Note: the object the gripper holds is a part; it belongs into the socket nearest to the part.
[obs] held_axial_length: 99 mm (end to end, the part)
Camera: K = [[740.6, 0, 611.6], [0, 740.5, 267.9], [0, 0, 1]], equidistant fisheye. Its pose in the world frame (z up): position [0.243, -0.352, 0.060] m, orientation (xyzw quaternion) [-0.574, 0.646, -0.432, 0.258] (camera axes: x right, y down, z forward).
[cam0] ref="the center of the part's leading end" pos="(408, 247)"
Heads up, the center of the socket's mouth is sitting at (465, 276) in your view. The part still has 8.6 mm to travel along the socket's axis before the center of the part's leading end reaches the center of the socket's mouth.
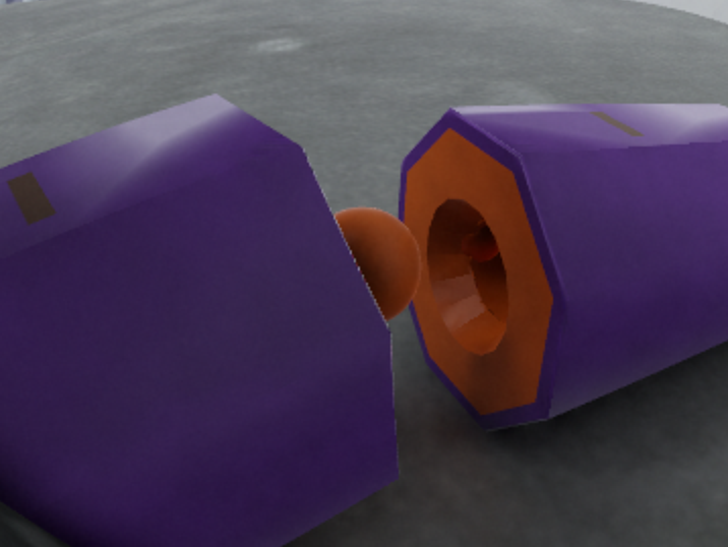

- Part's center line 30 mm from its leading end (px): (119, 375)
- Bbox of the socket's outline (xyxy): [429, 201, 506, 351]
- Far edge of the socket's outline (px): (432, 282)
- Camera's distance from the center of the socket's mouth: 8.1 cm
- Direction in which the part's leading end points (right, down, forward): [0.61, -0.34, 0.72]
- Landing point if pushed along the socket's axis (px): (483, 232)
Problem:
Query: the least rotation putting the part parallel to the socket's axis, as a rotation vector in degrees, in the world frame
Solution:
[3, 2, -12]
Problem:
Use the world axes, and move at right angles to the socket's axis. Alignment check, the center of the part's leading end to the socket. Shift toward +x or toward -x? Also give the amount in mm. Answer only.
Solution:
+x, 2.2 mm
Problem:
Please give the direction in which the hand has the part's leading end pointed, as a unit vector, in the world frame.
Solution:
[0.65, -0.76, 0.03]
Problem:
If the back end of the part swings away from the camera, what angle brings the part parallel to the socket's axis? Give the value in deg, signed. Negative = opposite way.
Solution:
+8.6
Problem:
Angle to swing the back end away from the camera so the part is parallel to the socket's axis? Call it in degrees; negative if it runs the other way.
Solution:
+8.6
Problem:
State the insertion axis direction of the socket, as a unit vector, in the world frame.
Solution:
[0.47, -0.88, -0.02]
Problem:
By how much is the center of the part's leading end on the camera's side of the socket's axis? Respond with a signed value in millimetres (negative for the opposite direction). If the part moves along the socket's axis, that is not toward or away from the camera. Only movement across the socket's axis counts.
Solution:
+6.0
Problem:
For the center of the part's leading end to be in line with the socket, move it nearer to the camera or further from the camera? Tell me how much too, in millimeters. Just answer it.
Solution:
Further, 6.0 mm
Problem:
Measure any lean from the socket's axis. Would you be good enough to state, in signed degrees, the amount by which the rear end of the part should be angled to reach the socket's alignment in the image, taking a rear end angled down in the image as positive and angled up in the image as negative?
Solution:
-9.6°
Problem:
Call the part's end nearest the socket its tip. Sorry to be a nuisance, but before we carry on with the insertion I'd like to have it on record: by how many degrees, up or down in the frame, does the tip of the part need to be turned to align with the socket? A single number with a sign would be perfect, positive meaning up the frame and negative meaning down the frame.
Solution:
-9.6°
